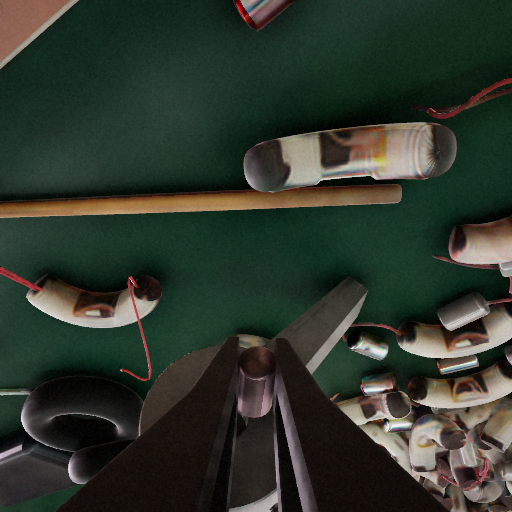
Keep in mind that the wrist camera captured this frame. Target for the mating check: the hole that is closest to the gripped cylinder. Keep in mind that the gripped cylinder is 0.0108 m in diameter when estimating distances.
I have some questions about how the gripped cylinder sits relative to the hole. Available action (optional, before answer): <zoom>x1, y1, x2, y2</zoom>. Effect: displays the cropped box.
<zoom>150, 300, 340, 490</zoom>
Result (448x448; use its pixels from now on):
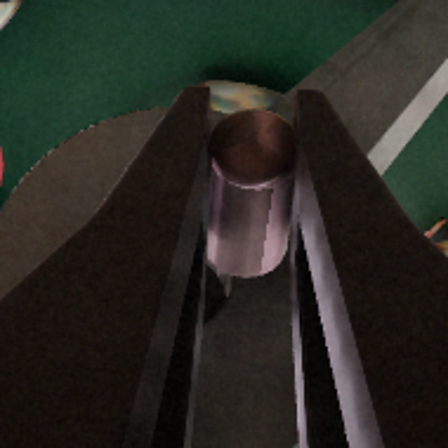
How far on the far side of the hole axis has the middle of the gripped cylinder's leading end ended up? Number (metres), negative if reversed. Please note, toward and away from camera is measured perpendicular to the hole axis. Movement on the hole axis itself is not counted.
-0.0005
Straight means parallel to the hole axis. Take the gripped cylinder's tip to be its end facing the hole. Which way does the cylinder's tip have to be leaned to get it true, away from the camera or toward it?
Away
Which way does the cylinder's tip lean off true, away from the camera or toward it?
Toward
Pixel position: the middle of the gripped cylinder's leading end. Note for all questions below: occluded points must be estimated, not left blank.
(243, 240)
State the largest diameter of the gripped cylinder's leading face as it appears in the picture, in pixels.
87
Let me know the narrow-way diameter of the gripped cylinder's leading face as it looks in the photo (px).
75
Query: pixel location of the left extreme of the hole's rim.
(116, 268)
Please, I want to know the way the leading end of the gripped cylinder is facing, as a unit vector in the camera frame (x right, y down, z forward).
[-0.08, 0.81, 0.58]
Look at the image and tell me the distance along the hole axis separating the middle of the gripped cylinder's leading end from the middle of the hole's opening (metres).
0.0127
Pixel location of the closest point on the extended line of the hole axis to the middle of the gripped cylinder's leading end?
(175, 231)
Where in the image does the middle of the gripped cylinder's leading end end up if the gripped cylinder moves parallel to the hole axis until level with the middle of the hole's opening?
(237, 282)
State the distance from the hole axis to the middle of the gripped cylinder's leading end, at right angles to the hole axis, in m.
0.0086
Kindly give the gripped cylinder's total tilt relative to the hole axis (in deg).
10
